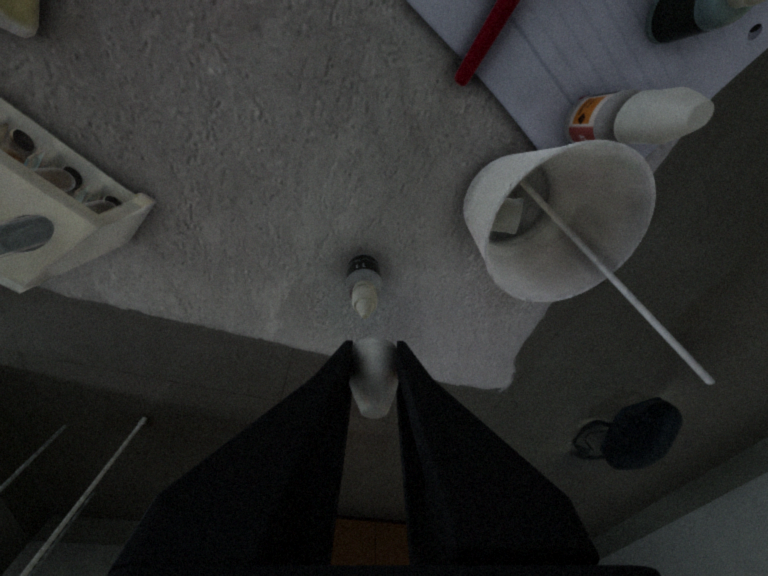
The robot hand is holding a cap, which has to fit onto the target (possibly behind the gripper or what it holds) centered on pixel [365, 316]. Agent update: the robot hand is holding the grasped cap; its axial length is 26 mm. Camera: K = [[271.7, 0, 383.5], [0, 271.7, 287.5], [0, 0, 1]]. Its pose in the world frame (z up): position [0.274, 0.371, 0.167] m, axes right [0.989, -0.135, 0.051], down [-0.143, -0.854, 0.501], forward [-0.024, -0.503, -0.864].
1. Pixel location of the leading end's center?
[373, 351]
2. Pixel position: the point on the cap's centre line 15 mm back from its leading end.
[374, 385]
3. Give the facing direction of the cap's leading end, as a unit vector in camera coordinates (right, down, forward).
[-0.04, -0.68, 0.73]
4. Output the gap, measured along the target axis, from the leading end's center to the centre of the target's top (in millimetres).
24.8
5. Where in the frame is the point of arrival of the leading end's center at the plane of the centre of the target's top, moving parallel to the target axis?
[372, 315]
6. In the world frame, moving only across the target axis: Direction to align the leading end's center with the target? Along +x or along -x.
-x
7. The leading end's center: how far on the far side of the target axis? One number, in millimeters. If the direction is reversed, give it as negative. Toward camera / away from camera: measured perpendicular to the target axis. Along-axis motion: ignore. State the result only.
-0.4
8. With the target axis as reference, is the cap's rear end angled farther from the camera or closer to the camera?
Farther
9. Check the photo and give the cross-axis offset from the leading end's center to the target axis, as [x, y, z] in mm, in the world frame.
[-3.7, 0.2, 0.0]
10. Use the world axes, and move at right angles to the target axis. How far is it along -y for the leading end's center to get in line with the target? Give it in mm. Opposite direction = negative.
-0.2
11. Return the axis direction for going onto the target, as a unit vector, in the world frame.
[0.00, 0.00, -1.00]
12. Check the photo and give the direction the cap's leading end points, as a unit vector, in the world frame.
[0.04, 0.22, -0.97]
